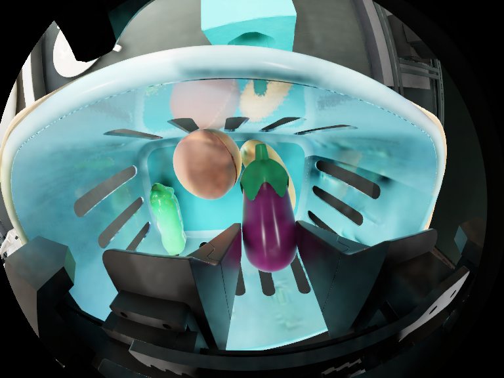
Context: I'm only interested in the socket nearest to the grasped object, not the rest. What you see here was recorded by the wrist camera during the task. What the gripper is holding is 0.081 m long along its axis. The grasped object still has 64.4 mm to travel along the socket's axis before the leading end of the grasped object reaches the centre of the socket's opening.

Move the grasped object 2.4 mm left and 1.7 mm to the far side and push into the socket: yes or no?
No. That move goes the wrong way. Move the grasped object 2.4 mm right and 1.7 mm to the far side. Then push it straight in.
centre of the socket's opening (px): (251, 45)
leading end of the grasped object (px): (260, 143)
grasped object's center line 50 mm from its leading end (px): (268, 227)
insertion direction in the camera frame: [-0.12, -0.97, -0.19]
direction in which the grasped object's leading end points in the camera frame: [-0.12, -0.97, -0.21]
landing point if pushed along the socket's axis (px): (247, 44)
